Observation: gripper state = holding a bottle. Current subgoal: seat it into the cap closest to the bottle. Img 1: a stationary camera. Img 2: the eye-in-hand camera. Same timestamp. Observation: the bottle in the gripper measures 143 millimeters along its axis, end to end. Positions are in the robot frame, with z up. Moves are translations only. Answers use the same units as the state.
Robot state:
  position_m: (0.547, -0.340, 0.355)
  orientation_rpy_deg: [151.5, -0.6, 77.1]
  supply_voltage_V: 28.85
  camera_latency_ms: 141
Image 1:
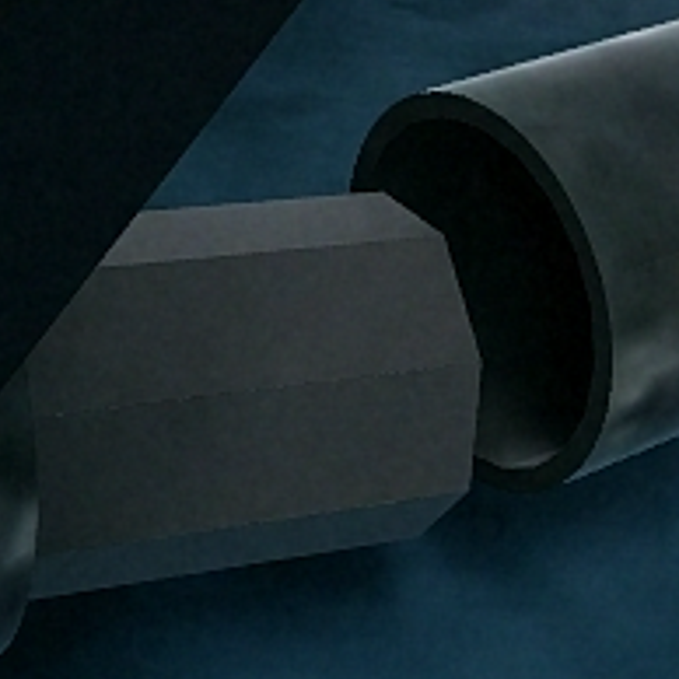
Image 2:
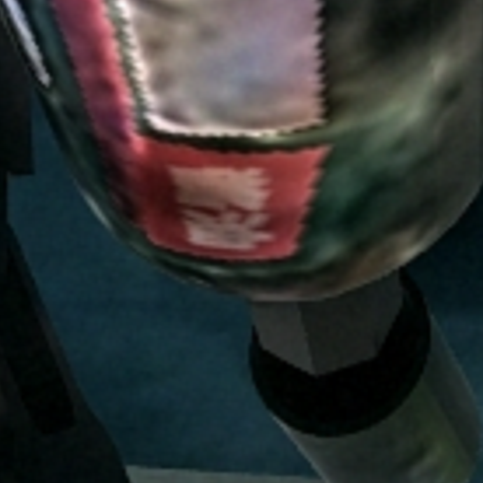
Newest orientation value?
[151.5, -0.6, 77.1]

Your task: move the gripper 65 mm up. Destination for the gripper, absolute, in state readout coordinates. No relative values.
(0.547, -0.340, 0.420)
